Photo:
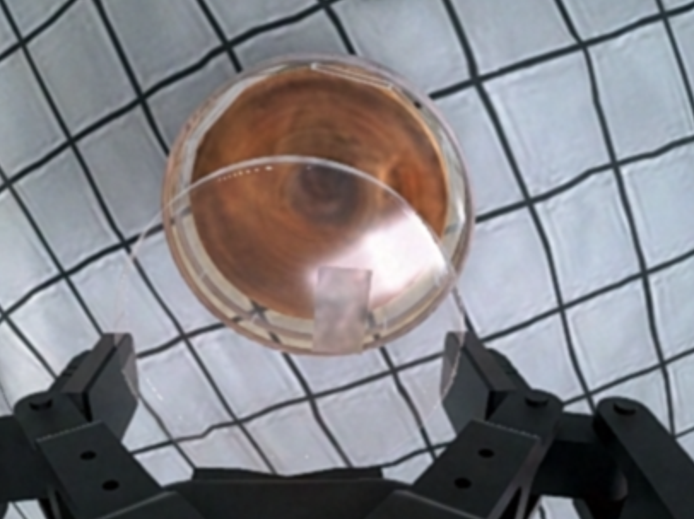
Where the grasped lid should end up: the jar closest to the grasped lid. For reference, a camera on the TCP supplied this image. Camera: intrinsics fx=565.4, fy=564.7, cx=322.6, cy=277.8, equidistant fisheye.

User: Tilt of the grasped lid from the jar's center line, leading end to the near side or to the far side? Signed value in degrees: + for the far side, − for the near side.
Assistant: 6
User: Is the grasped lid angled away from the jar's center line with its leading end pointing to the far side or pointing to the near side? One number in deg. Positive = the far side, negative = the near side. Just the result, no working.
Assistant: 6
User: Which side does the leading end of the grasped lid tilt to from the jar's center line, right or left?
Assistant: Left
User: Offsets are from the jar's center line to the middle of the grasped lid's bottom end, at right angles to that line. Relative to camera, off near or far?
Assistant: Far
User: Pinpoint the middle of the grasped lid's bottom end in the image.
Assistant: (289, 324)
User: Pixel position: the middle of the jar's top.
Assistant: (313, 218)
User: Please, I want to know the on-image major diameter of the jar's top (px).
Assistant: 316 px
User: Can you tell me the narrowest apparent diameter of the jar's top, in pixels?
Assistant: 298 px
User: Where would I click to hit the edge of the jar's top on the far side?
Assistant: (267, 349)
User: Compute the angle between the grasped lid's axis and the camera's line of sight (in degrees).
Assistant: 24 degrees
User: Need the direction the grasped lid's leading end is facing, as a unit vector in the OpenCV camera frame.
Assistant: [-0.05, -0.33, 0.94]
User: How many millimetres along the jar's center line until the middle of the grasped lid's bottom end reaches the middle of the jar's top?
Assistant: 11.8 mm
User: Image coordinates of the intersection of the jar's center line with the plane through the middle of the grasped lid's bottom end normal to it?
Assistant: (307, 233)
